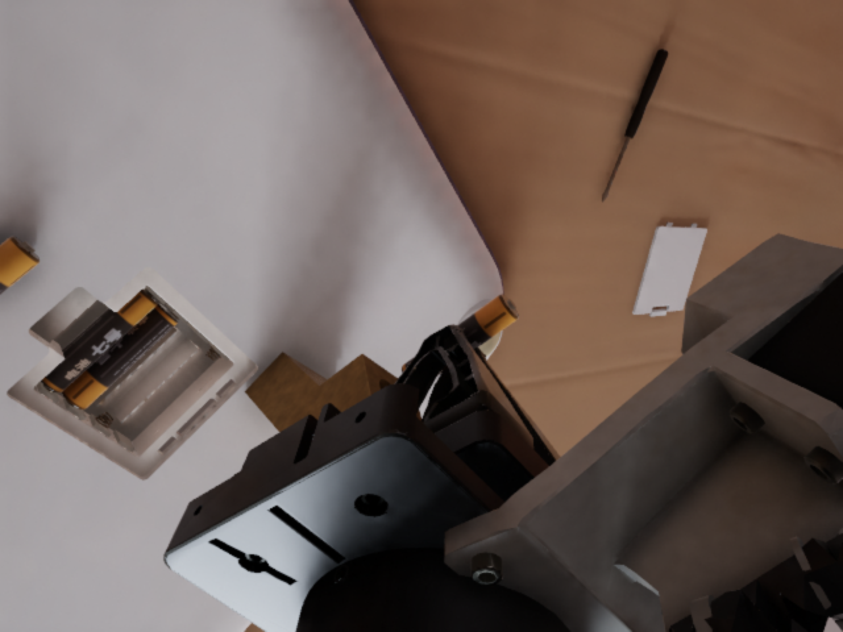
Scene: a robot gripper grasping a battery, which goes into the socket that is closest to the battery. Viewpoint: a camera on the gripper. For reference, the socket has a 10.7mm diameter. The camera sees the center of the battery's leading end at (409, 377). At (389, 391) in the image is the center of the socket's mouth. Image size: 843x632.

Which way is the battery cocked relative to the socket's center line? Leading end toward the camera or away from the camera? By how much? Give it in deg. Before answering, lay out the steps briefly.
If it were straight, the battery would be seen about 69° from end-on
It's seen about 69° from end-on
Its back end leans 69 - 69 = 0°
So: 0 deg

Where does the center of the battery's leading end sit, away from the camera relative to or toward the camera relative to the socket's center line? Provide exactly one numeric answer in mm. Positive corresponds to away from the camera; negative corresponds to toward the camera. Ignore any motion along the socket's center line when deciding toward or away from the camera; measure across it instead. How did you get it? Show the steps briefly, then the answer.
Leading end at (409, 377), socket at (389, 391)
Gap along the axis ≈ 8.1 mm
Pushed straight in, it lands at (392, 390)
Its miss has a component of 3.2 px away from the camera
Scale that way ≈ 1.13 px/mm
Offset = 3.2 / 1.13 = 2.8 mm
So: 2.8
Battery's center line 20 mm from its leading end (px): (454, 345)
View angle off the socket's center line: 67 deg
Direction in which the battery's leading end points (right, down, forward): [-0.76, 0.57, 0.30]
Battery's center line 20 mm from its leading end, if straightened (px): (454, 345)
